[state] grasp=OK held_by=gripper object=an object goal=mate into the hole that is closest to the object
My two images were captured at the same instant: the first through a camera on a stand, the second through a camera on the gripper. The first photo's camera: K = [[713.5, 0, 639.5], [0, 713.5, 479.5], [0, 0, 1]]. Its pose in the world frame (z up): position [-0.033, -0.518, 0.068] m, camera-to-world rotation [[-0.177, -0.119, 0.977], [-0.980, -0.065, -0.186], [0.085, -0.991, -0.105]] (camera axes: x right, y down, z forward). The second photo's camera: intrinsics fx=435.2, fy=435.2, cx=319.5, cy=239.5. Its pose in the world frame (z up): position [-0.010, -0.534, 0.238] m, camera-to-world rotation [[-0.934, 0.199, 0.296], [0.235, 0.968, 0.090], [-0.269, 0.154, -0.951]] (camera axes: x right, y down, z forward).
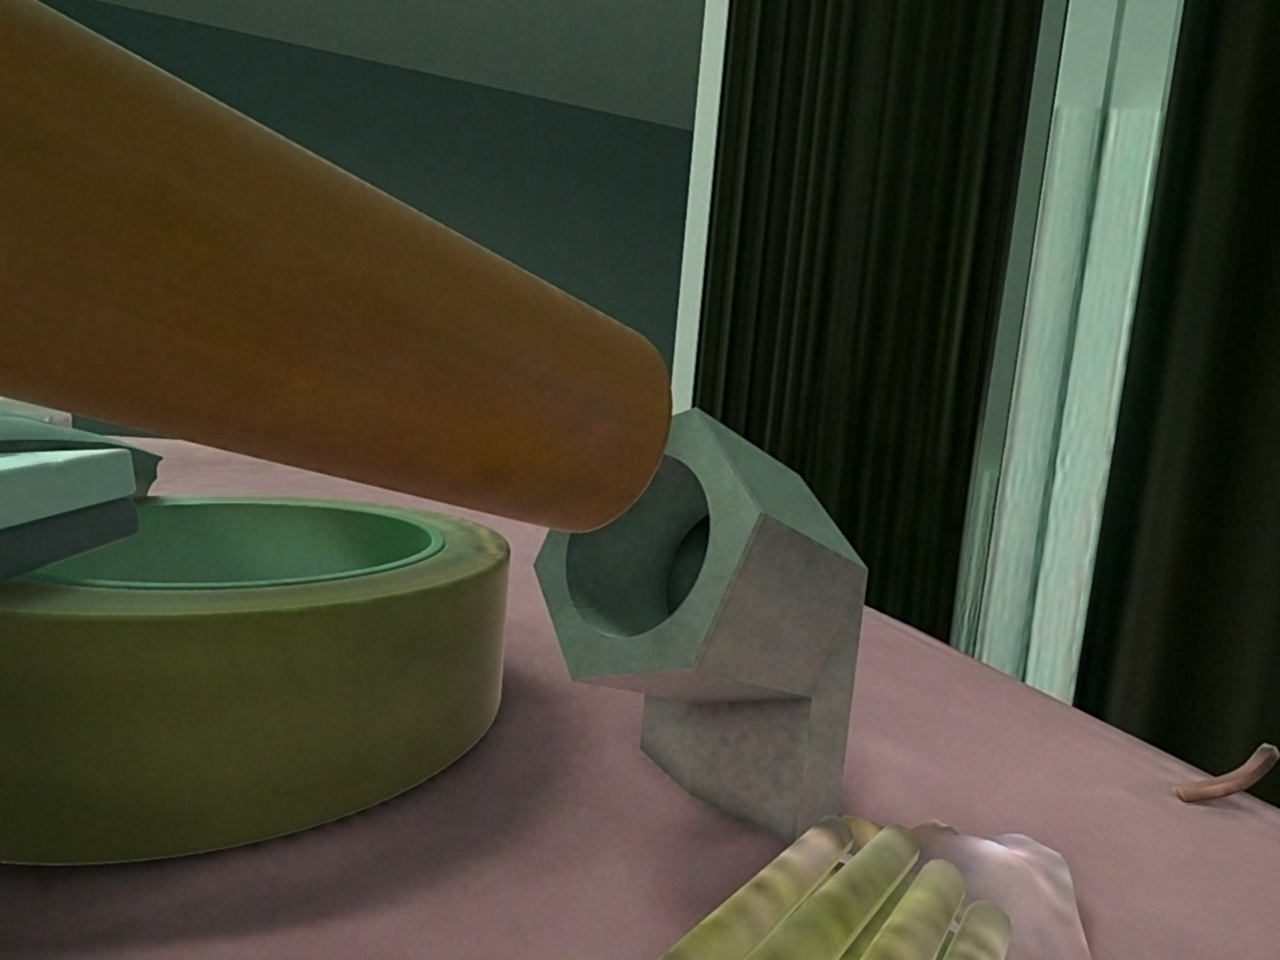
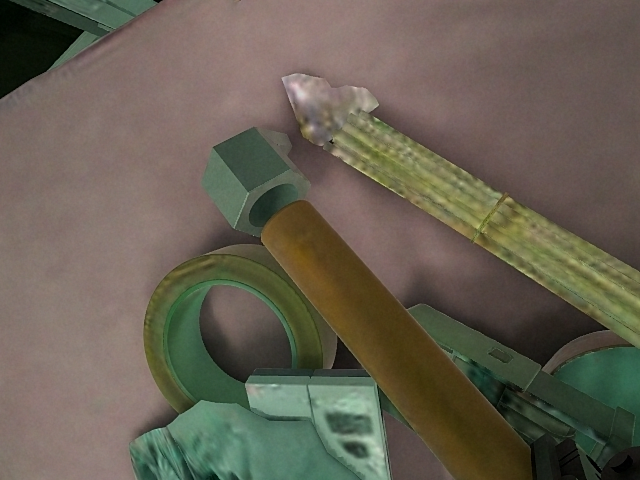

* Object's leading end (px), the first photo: (599, 432)
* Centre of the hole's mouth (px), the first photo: (632, 542)
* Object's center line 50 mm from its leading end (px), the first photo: (143, 256)
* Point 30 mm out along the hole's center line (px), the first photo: (463, 475)
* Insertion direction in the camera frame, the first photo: [0.64, 0.32, 0.69]
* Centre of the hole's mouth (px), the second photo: (274, 206)
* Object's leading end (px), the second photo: (284, 220)
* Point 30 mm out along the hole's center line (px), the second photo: (311, 251)
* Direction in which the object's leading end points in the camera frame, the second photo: [-0.62, -0.71, 0.32]
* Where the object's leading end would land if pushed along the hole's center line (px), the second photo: (264, 195)
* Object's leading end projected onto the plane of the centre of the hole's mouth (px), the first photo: (675, 473)
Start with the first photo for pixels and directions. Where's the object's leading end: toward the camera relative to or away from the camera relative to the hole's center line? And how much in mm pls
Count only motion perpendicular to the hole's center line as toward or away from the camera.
Toward, 2.1 mm
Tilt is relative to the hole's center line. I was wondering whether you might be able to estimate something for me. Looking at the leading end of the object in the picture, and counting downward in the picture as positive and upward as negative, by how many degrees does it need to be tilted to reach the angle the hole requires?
+5°
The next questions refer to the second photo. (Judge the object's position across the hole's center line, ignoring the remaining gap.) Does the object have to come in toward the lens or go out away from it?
out
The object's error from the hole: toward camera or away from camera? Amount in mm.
Toward camera, 11.8 mm.
